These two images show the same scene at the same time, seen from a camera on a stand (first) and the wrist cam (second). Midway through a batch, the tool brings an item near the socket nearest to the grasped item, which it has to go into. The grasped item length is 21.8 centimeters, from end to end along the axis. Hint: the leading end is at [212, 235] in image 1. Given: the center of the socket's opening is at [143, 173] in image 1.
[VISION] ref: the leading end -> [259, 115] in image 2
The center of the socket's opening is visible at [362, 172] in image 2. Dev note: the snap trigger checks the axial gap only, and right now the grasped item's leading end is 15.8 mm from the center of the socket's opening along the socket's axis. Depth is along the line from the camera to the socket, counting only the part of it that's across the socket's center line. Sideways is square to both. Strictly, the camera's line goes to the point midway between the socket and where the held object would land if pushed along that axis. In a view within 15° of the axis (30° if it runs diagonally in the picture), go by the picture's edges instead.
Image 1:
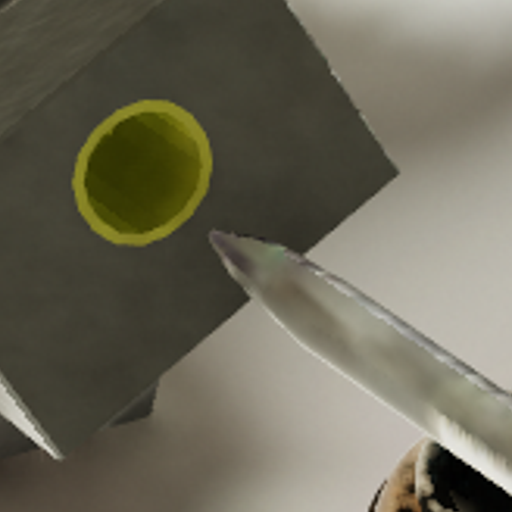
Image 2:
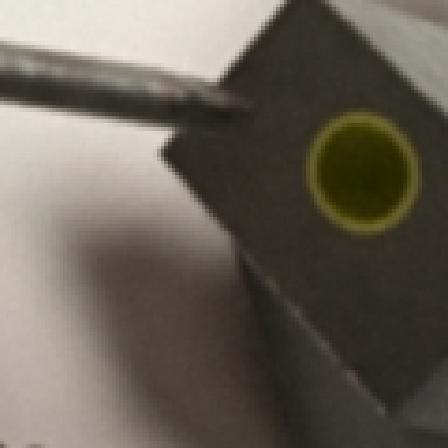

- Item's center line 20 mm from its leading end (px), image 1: [360, 339]
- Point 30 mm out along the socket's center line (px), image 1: [329, 305]
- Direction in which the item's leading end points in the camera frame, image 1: [-0.60, -0.38, 0.70]
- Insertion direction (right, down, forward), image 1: [-0.54, -0.34, 0.77]
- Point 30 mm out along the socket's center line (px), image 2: [159, 108]
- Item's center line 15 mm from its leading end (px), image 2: [150, 96]
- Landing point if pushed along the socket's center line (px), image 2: [363, 148]
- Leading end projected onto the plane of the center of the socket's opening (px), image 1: [116, 167]
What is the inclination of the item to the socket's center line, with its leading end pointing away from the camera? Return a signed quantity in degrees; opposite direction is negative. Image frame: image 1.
-6
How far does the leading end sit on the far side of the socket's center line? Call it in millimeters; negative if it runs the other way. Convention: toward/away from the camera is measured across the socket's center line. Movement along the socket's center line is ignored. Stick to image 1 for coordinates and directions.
-2
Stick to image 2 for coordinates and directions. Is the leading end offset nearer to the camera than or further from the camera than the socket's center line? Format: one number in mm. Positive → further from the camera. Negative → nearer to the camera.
0
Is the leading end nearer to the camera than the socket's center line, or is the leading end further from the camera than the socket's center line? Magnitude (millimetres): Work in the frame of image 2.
0 mm
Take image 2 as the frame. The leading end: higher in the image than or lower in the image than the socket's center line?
Higher
